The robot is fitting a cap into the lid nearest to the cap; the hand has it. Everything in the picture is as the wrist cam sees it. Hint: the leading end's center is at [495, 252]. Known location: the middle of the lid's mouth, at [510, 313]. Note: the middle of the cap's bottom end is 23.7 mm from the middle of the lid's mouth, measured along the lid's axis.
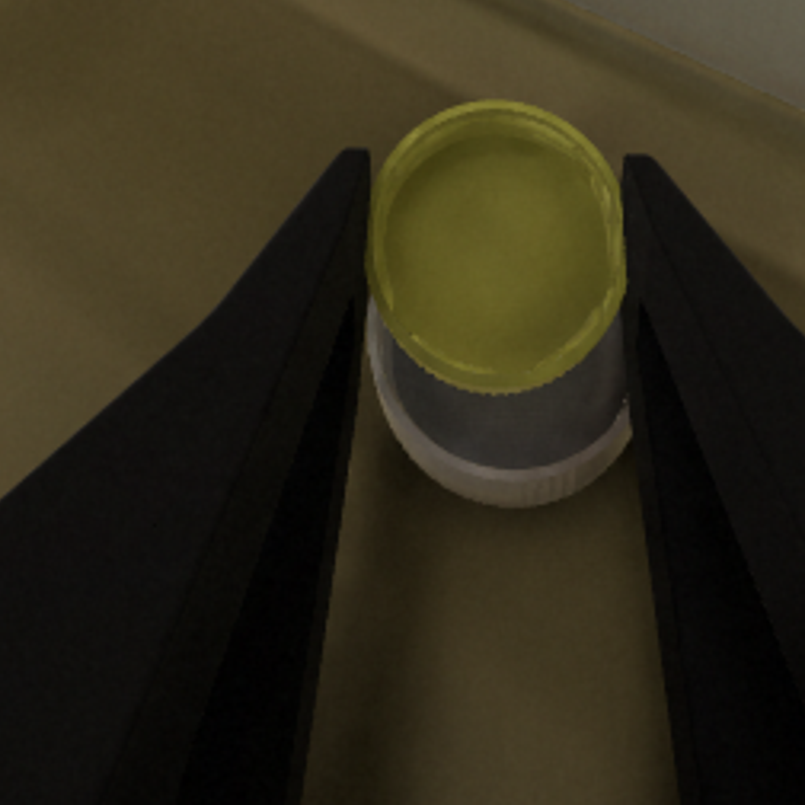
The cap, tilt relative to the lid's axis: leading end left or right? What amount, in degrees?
left, 2°

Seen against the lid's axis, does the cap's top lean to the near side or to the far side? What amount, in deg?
near side, 16°

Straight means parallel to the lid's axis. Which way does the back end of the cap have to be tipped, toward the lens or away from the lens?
Away from the lens

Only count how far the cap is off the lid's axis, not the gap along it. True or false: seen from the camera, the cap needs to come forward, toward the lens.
False

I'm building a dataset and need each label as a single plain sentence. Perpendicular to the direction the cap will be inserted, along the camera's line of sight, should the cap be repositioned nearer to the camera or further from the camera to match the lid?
It should be repositioned further from the camera.

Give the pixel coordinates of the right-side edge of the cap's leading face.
[619, 252]

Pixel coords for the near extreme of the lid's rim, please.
[513, 471]

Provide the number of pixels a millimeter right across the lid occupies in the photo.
7.2

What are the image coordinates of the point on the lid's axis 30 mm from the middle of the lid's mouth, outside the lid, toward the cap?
[510, 197]

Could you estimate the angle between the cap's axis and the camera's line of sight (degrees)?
11°

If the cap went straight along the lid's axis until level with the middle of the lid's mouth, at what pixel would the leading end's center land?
[497, 338]

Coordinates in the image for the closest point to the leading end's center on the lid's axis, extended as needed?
[510, 224]
